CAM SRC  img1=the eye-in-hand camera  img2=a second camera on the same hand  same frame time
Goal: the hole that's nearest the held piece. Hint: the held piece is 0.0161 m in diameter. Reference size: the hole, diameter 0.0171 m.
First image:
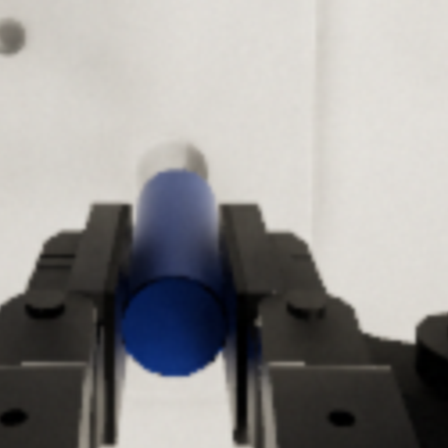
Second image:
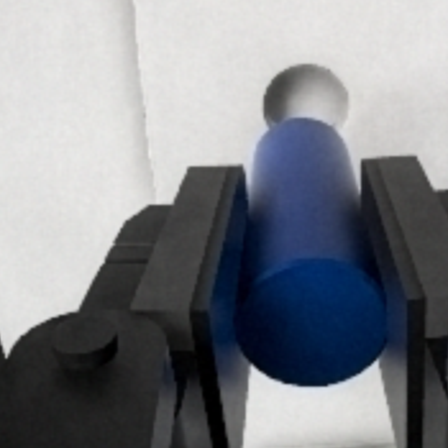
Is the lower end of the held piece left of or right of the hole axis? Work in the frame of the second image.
Left
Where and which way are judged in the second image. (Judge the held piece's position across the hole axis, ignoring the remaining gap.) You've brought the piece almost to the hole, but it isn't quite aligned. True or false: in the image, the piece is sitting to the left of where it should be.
True
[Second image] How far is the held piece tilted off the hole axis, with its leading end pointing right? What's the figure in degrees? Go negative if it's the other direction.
1
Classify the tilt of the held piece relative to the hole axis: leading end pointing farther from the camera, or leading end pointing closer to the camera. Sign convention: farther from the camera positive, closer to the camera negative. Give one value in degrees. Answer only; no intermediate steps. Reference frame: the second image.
1
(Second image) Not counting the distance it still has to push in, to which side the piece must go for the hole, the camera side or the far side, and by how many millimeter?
To the camera side, 1.5 mm.
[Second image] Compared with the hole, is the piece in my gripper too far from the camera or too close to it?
It's too far from the camera.
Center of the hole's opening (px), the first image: [170, 173]
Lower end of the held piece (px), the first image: [176, 206]
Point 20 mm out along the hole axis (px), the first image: [166, 203]
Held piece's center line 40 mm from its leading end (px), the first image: [174, 298]
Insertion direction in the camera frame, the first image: [0.04, -0.12, 0.99]
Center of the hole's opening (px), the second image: [306, 106]
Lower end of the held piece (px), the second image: [301, 163]
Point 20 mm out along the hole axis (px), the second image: [312, 139]
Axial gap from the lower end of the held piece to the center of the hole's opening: 26.7 mm
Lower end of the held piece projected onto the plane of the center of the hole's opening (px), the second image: [295, 115]
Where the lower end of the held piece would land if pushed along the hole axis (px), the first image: [180, 166]
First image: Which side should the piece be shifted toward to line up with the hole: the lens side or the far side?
the far side
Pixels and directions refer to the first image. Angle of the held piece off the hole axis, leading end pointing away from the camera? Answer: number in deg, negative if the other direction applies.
-1
